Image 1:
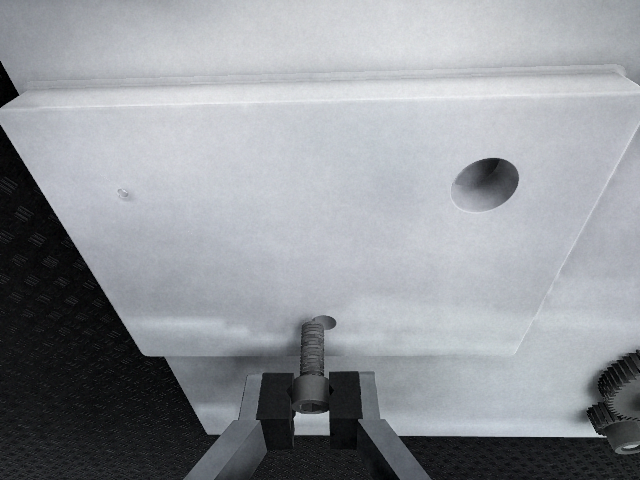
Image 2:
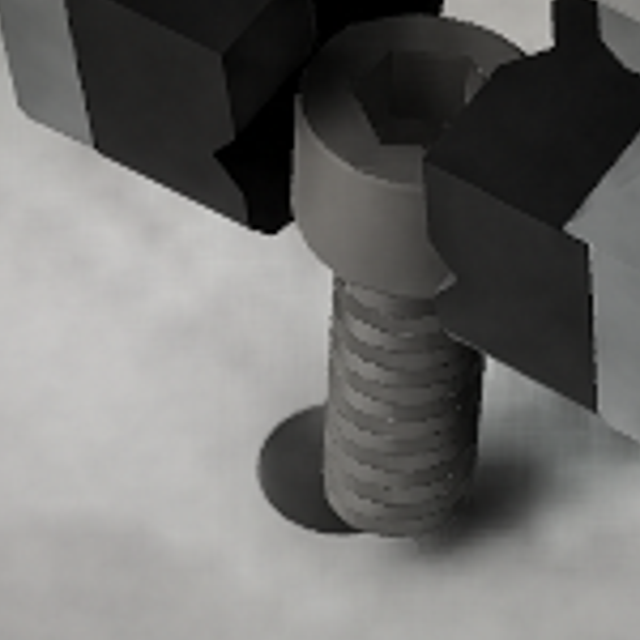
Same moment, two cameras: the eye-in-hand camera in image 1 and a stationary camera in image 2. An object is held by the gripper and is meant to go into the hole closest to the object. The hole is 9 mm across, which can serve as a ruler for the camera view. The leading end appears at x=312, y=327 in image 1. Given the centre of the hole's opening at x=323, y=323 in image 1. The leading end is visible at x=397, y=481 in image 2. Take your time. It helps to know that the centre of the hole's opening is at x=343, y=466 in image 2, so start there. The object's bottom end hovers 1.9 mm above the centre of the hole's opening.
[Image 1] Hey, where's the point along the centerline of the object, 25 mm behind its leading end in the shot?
x=311, y=396

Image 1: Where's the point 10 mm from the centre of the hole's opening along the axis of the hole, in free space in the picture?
x=323, y=347

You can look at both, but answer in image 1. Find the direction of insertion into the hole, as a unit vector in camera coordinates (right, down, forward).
[0.02, -0.66, 0.75]

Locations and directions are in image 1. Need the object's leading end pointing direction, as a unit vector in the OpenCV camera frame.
[0.01, -0.73, 0.68]

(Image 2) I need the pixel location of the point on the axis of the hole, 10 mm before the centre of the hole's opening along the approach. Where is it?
x=342, y=351

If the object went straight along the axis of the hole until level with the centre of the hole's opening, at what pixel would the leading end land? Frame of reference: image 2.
x=397, y=503

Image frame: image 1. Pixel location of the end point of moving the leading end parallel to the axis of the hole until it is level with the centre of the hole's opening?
x=313, y=322

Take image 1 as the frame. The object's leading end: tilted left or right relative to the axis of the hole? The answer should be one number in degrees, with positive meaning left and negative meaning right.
1

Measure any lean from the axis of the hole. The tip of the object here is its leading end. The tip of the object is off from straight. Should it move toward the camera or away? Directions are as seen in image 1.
away

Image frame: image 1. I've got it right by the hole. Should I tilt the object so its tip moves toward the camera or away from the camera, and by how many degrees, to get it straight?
Tip away from the camera, 6°
